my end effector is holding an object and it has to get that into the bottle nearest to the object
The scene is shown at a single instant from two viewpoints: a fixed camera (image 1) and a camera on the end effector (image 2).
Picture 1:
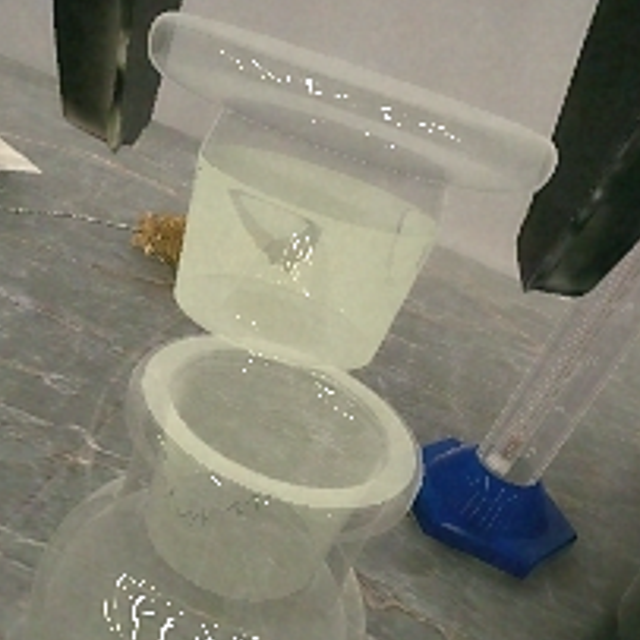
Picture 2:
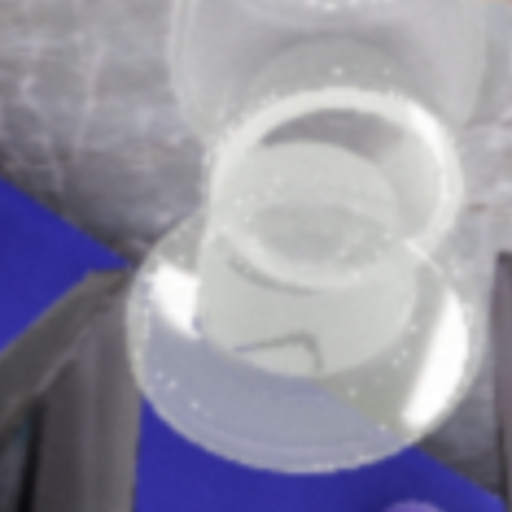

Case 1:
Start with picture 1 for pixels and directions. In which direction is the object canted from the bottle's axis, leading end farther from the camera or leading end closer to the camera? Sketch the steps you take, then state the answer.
Leading end at [275, 318]
20 mm back along its center line: [343, 122]
If it were straight, that would be at [346, 125]
The difference has a component of 2.9 px farther from the camera
At about 2.01 px/mm, that's 2.9 / 2.01 = 1.4 mm
Its back end leans asin(1.4 / 20) = 4° that way, so its leading end points closer to the camera
=> closer
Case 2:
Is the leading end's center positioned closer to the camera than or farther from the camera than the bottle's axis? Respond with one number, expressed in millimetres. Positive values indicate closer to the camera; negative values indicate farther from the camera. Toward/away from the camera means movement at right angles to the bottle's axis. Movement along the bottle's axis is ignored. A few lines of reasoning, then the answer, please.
Picture 1: leading end at [275, 318], bottle at [282, 410]
Picture 2: leading end at [304, 221], bottle at [337, 192]
Let g be the gap along the axis, d the offset away from picture 1's camera, and s the offset to the right in picture 1
s ≈ -4.4 mm
In picture 1 it looks 8.9 mm out along the axis: 0.87 g + 0.5 d + 0.02 s = 8.9
In picture 2 it looks 3.2 mm out along the axis: 0.61 g - 0.79 d + 0.08 s = 3.2
Solving: g = 8.9 mm, d = 2.4 mm
=> -2.4
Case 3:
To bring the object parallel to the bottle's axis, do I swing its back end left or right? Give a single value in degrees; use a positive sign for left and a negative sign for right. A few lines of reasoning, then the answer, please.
Leading end at [275, 318]
20 mm back along its center line: [343, 122]
If it were straight, that would be at [346, 125]
The difference has a component of 4.2 px left
At about 10.87 px/mm, that's 4.2 / 10.87 = 0.4 mm
Its back end leans asin(0.4 / 20) = 1° that way, so its leading end points right
=> -1
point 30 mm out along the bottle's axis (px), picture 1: [395, 134]
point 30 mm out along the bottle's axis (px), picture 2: [348, 360]
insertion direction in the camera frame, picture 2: [-0.04, -0.60, 0.80]
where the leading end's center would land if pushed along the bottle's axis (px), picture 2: [302, 176]
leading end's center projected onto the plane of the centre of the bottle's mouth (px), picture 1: [250, 387]
